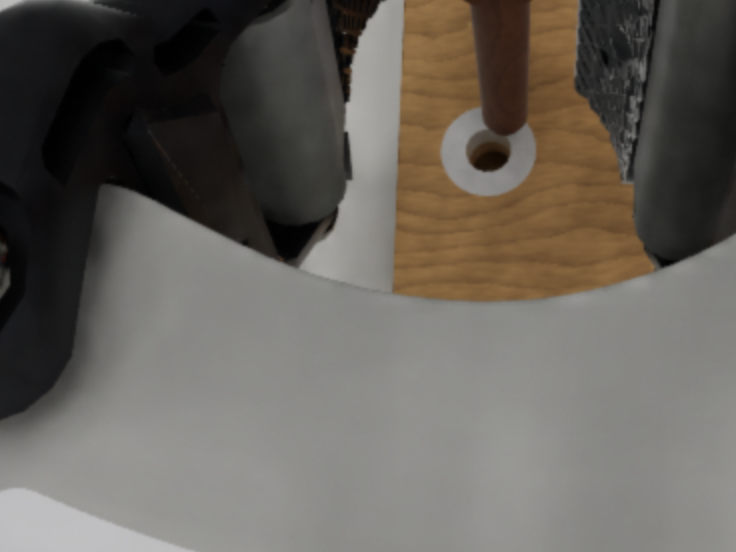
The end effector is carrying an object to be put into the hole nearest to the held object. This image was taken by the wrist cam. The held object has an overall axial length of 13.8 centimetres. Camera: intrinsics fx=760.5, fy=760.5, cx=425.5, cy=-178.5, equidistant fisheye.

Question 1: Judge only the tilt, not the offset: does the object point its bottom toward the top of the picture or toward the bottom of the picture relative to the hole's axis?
down
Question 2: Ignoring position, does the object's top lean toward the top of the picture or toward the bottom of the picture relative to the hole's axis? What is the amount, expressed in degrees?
up, 6.3 deg
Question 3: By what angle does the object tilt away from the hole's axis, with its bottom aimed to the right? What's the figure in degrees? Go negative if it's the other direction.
-1.4
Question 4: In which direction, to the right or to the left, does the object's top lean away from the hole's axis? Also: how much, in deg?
right, 1.4 deg
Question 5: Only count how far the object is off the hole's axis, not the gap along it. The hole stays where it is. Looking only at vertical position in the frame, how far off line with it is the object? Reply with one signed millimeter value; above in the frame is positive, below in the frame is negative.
+6 mm
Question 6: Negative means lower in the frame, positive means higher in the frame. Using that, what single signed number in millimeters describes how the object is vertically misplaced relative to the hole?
+6 mm
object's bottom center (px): (505, 120)
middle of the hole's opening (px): (488, 150)
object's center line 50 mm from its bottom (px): (500, 20)
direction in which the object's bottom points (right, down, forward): [0.10, 0.71, 0.70]
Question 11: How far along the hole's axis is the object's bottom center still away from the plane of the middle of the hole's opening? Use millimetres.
Can't tell exactly from nearly end-on: about 0 to 16 mm. A look from the side would settle it.
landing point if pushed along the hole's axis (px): (506, 127)
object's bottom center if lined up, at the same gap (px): (486, 143)
